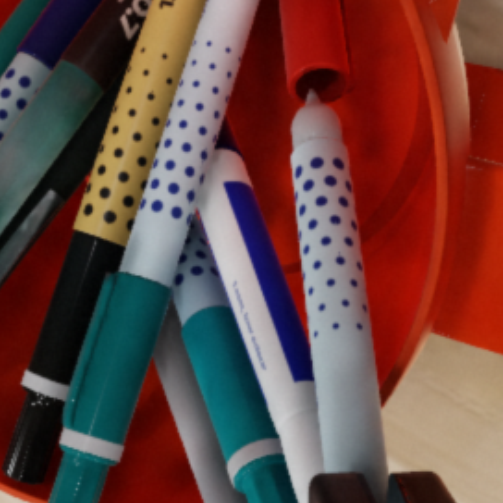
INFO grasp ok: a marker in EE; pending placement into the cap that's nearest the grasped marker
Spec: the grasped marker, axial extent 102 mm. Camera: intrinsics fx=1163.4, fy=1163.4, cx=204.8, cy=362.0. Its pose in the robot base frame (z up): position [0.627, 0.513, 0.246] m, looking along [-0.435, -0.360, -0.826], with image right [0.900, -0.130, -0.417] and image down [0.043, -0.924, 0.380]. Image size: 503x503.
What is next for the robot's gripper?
Move the marker 1.7 mm to the right. Then slide it straight in.
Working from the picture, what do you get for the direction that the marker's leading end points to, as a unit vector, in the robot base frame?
[-0.29, 0.65, -0.71]
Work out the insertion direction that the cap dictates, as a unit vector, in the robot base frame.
[-0.28, 0.65, -0.71]
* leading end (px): (311, 90)
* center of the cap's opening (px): (320, 86)
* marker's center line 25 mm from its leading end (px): (324, 202)
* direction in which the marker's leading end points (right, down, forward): [-0.05, -0.88, 0.48]
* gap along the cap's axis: 0.9 mm
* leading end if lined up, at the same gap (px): (321, 89)
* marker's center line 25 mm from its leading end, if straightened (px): (324, 202)
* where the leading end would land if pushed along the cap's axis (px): (311, 86)
